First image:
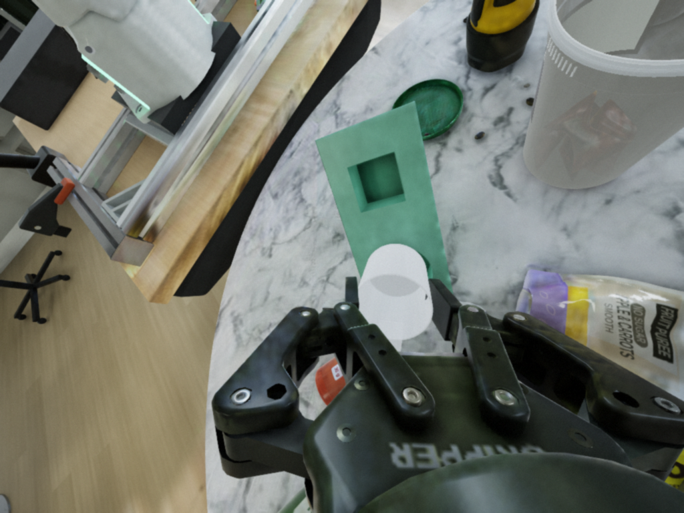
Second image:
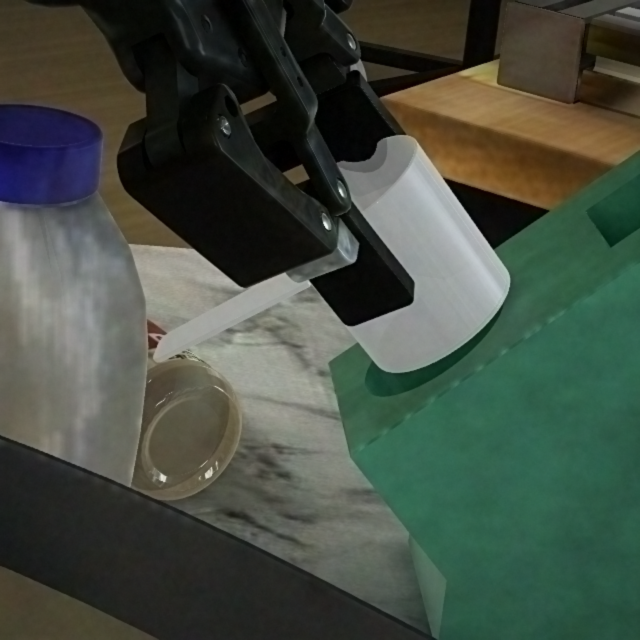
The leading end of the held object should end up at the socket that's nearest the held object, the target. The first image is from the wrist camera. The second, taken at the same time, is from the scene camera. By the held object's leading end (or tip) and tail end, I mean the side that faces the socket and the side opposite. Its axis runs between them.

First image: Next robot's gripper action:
Move the held object 4.5 mm to the right and 4.1 mm further from the camera. Then guide it straight in.
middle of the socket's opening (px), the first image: [401, 275]
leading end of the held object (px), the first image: [395, 271]
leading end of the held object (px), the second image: [443, 320]
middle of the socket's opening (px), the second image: [433, 340]
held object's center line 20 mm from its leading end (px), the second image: [404, 267]
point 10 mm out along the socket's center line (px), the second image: [413, 313]
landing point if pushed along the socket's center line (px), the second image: [447, 325]
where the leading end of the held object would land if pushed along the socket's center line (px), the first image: [395, 269]
